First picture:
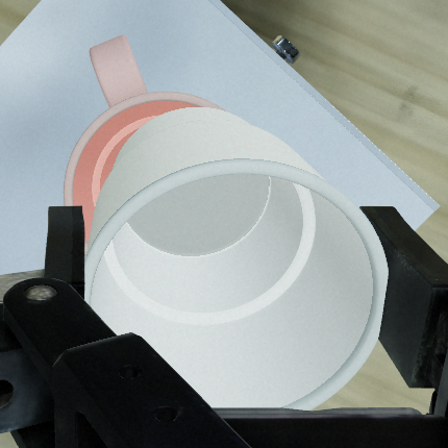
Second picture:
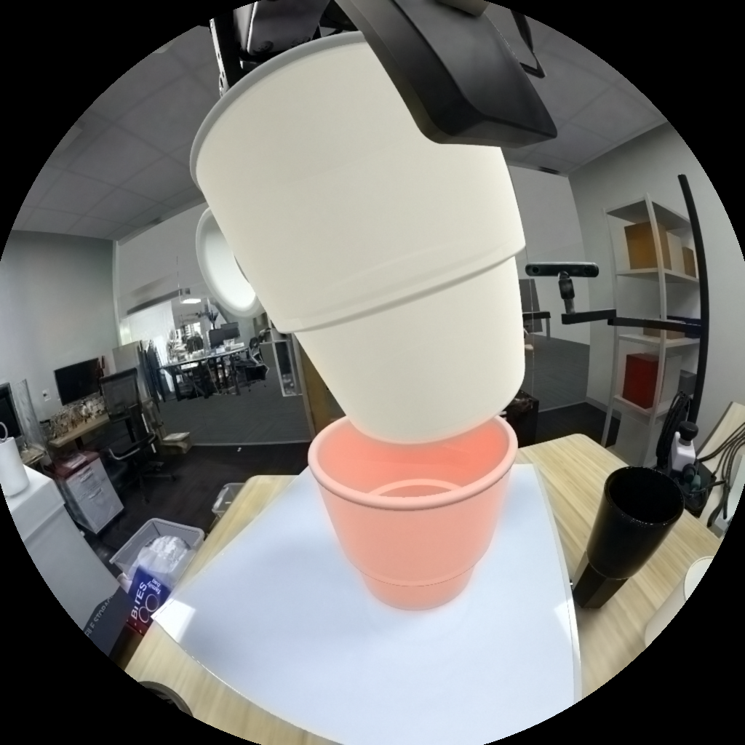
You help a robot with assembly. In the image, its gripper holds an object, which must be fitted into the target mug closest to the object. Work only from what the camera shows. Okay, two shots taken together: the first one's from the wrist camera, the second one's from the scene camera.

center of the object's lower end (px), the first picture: (192, 186)
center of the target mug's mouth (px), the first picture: (164, 193)
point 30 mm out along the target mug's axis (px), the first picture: (163, 199)
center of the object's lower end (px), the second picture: (434, 381)
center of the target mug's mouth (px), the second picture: (411, 434)
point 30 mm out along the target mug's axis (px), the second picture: (403, 333)
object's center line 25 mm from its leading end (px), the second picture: (402, 290)
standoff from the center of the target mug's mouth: 17.3 mm
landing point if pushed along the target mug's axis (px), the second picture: (436, 441)
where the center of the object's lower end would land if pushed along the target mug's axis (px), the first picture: (191, 183)
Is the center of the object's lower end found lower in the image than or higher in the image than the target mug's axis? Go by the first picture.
higher
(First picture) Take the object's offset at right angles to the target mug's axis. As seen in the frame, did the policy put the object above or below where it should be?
Above
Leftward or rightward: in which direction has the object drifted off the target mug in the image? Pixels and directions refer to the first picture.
Rightward
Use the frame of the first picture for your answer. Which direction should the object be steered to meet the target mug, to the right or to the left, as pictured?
It should be steered to the left.
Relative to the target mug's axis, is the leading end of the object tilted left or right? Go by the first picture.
left
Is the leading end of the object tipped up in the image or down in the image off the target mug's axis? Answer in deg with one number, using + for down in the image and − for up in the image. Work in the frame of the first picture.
-19.3
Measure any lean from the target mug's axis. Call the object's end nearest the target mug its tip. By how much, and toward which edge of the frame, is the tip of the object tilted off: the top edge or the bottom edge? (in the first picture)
19.3° toward the top edge
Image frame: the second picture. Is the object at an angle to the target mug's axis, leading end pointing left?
no
